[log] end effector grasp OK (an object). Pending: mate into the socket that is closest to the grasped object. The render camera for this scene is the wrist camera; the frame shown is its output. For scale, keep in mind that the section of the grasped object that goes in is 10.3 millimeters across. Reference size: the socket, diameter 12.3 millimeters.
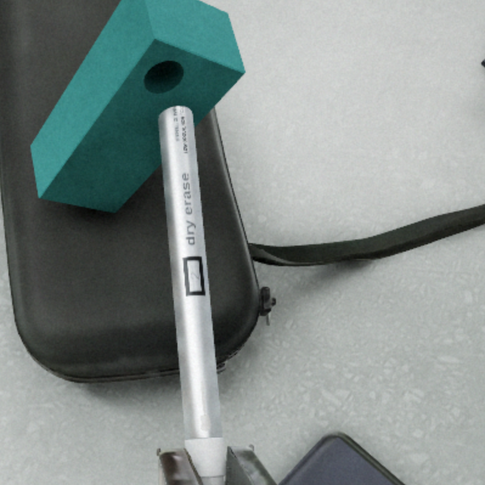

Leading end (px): [175, 114]
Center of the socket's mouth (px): [163, 77]
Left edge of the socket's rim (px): [144, 85]
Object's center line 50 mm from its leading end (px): [189, 273]
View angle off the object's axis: 59°

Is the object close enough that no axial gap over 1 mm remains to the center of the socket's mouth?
No
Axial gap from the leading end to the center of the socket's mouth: 12.1 mm
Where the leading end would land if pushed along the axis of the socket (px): [167, 83]
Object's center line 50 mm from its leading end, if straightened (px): [211, 259]
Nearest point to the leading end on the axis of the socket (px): [171, 109]

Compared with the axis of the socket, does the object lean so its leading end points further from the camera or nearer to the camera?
Nearer

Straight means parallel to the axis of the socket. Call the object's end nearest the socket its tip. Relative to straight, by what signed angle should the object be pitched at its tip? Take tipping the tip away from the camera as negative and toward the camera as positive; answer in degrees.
-8°

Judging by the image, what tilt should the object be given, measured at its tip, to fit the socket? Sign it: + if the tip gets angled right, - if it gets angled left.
-8°

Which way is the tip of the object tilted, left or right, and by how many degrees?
Right, 8 degrees

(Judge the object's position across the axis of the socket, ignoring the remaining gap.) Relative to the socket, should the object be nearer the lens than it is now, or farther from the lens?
Nearer

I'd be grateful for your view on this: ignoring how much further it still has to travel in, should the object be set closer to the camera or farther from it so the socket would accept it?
closer
